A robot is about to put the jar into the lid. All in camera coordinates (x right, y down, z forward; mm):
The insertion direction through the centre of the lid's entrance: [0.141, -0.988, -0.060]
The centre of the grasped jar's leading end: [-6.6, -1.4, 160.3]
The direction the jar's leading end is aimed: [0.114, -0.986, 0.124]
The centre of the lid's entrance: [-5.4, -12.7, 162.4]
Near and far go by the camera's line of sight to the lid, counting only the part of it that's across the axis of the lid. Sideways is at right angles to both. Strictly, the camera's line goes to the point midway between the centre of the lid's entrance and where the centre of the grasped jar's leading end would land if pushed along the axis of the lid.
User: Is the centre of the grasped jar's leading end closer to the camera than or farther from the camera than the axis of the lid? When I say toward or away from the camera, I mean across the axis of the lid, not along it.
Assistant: closer
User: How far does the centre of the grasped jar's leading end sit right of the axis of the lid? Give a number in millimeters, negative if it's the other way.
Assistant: 0.4
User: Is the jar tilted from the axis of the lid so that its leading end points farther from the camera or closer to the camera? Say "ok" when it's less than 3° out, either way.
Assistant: farther
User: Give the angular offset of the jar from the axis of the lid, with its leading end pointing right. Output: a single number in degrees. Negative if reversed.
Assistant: -1
